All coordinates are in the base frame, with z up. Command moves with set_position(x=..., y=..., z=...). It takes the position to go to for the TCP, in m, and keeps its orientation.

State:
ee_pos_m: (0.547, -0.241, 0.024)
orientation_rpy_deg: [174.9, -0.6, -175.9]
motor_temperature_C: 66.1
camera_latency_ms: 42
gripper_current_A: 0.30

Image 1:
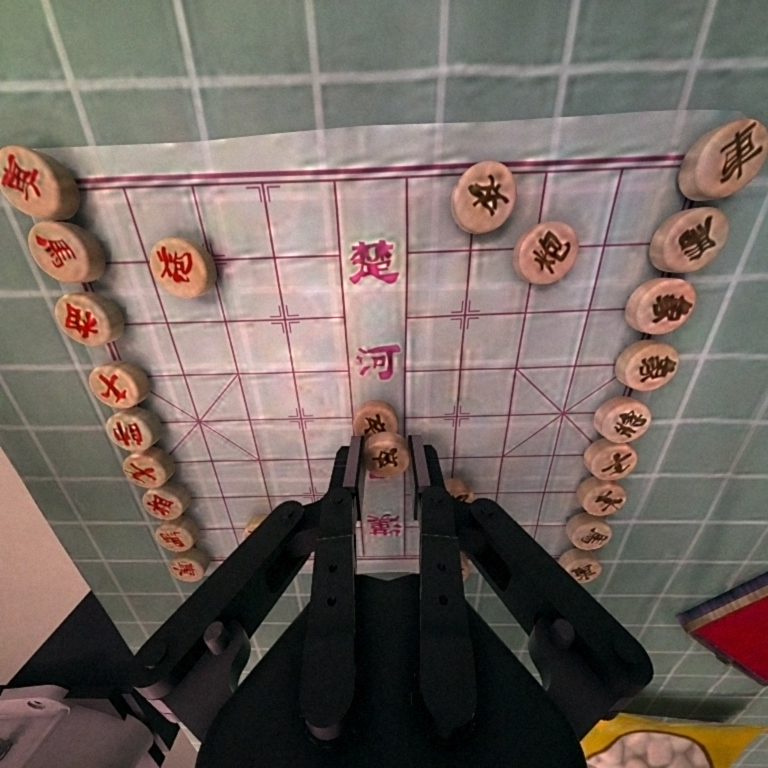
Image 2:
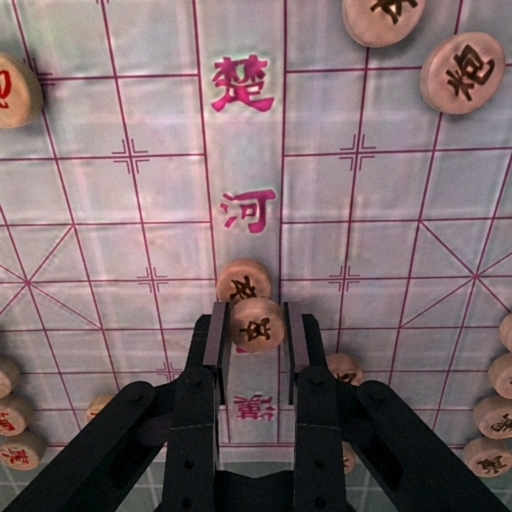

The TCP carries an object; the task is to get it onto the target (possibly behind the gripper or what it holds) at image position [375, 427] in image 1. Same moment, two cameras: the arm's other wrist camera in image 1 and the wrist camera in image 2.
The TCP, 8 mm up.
set_position(x=0.547, y=-0.241, z=0.032)
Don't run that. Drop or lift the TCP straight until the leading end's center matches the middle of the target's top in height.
set_position(x=0.547, y=-0.241, z=0.021)
